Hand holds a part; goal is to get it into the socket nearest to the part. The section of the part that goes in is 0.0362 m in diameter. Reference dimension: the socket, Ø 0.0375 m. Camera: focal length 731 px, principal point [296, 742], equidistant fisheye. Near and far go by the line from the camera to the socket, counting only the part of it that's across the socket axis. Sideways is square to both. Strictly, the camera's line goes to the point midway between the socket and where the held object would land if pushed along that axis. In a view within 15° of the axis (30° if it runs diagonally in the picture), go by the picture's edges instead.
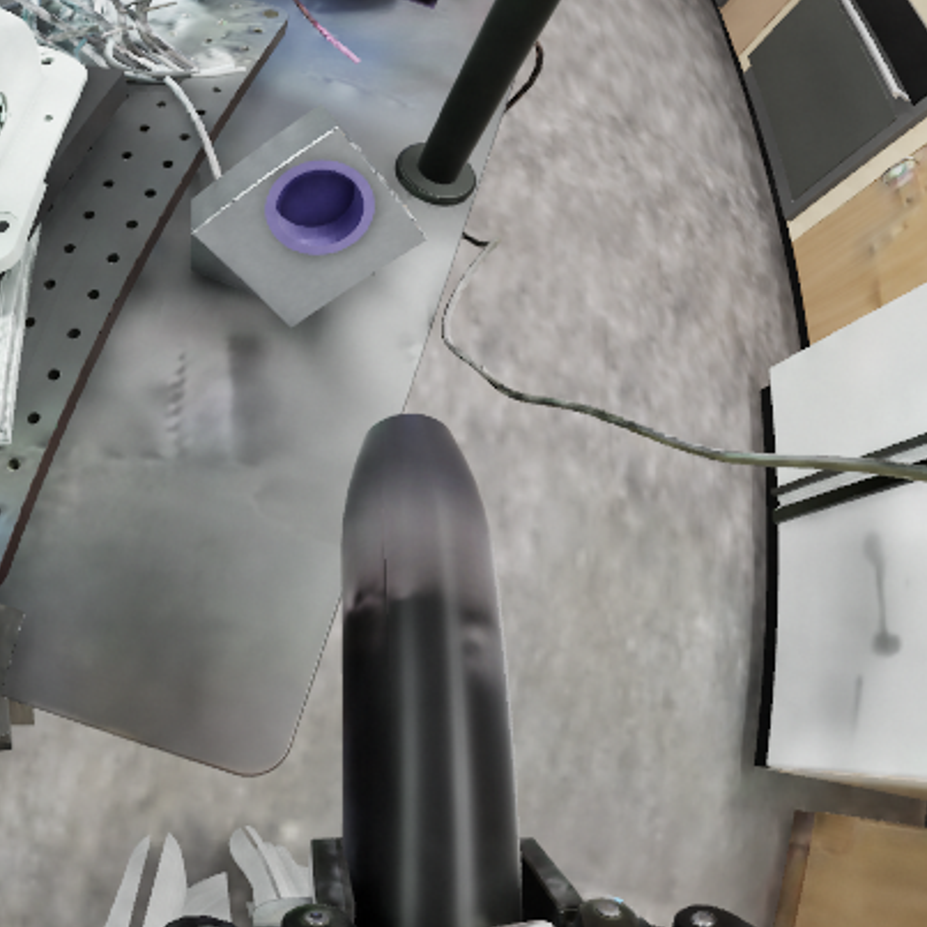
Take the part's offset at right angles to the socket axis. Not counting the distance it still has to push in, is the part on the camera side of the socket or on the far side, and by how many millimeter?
On the far side, 12.7 mm.
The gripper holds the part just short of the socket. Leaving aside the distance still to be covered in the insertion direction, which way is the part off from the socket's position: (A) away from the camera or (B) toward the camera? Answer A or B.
A
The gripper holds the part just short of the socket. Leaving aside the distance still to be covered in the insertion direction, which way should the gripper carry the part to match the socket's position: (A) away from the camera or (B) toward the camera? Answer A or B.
B
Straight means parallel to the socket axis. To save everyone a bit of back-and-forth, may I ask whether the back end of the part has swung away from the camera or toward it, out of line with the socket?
Away
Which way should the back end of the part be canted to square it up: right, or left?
It should be canted right.
